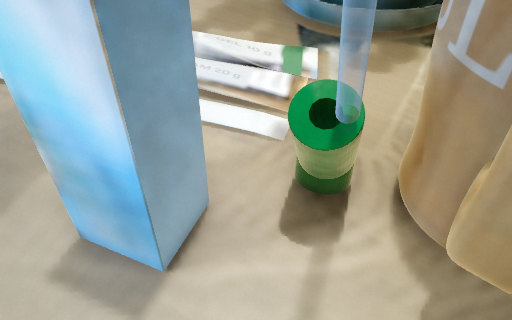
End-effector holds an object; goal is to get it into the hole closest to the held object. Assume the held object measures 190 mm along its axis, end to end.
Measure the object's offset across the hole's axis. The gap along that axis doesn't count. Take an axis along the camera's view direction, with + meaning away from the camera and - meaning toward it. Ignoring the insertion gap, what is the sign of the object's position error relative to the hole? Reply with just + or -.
-
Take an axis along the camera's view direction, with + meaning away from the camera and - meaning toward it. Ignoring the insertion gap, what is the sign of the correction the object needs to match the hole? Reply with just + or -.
+
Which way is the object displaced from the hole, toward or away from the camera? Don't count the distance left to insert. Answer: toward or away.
toward
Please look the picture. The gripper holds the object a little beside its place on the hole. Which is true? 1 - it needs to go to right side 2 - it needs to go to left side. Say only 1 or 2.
2
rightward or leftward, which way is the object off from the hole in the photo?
rightward
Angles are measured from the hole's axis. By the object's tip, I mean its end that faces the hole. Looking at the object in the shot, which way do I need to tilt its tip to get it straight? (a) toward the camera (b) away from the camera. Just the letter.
b
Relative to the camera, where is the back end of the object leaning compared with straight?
Away from the camera
